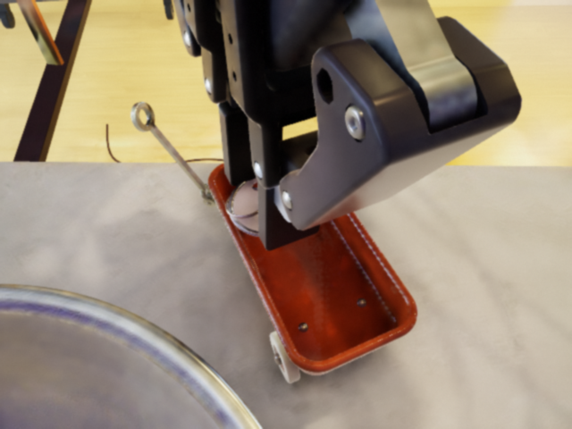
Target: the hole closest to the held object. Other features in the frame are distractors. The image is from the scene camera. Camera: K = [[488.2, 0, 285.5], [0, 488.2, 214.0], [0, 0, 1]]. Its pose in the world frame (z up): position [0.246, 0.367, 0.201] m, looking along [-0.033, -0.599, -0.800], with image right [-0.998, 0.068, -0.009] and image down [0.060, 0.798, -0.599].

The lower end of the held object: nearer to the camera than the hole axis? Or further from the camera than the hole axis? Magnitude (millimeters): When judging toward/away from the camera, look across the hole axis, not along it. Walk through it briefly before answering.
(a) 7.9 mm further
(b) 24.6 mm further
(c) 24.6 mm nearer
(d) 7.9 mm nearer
Leading end at (267, 204), hole at (302, 236)
Gap along the axis ≈ 10.8 mm
Pushed straight in, it lands at (268, 221)
Its miss has a component of 16.3 px further from the camera
Scale that way ≈ 2.07 px/mm
Offset = 16.3 / 2.07 = 7.9 mm
Answer: a

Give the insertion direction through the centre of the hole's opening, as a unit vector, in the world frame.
[0.00, 0.00, -1.00]

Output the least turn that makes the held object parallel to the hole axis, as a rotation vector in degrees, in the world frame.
[2, -2, 0]

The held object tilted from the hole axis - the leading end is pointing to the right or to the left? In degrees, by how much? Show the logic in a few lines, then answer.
Leading end at (267, 204)
10 mm back along its center line: (265, 188)
If it were straight, that would be at (266, 187)
The difference has a component of 0.8 px to the left
At about 2.74 px/mm, that's 0.8 / 2.74 = 0.3 mm
Its top leans asin(0.3 / 10) = 2° that way, so its leading end points to the right
Answer: right, 2°

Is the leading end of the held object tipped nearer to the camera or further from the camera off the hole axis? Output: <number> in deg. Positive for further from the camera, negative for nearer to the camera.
2

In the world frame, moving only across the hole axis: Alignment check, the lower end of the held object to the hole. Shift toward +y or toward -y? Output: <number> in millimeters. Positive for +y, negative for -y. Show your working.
Move to the right ≈ 13.5 mm, along [-1.00, 0.05, 0.00]
Move further from the camera ≈ -7.9 mm, along [-0.05, -1.00, 0.00]
y: 13.5 × 0.05 + -7.9 × -1.0 = 8.6 mm
Answer: 8.6

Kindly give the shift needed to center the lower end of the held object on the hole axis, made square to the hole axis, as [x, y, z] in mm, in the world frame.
[-13.1, 8.6, 0.0]
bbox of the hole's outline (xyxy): [209, 141, 419, 369]
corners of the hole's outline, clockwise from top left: (209, 171), (301, 141), (419, 317), (305, 369)
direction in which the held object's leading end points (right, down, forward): [0.04, 0.57, 0.82]
